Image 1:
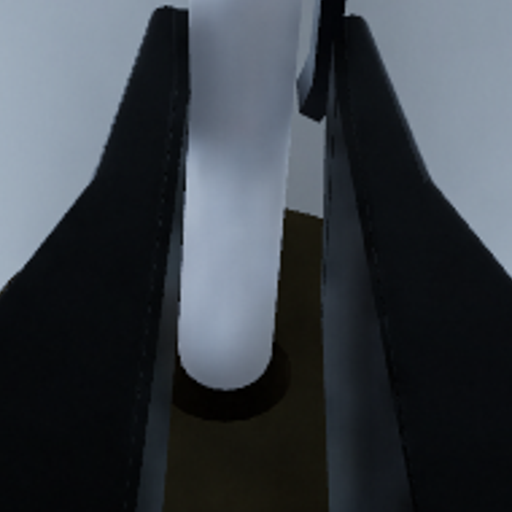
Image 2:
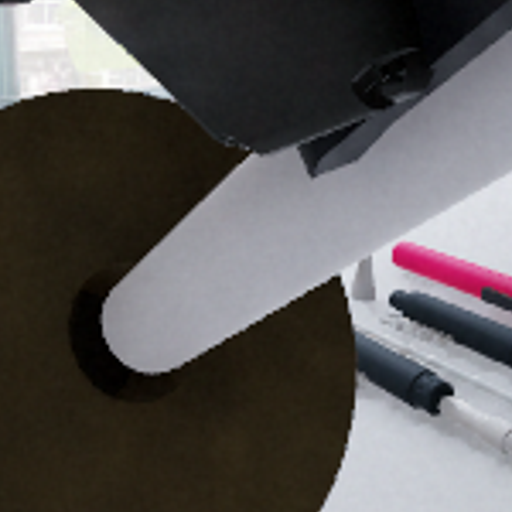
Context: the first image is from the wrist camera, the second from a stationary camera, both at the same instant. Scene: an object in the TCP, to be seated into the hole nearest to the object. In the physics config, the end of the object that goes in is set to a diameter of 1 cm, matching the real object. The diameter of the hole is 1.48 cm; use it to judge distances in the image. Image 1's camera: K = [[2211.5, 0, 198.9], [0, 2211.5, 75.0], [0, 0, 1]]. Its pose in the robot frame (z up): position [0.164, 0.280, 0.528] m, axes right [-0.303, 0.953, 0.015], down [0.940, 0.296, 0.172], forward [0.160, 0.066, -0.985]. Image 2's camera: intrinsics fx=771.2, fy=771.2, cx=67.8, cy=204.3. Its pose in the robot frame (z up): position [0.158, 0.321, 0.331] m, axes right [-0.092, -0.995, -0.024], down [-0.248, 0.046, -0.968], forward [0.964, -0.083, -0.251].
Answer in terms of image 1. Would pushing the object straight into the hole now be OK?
Not yet. Swing the object's rear end 9° away from the viewer, pivoting on its leading end. Then guide it straight in.
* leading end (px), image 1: (224, 351)
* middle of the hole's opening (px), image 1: (223, 370)
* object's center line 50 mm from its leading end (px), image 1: (245, 31)
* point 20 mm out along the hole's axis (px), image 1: (229, 235)
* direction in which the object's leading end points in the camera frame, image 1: [-0.03, 0.67, 0.74]
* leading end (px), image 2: (147, 325)
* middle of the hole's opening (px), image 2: (136, 330)
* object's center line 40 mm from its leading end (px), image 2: (406, 126)
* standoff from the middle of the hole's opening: 3 mm
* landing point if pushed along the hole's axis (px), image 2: (135, 329)
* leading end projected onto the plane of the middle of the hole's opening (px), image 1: (223, 371)
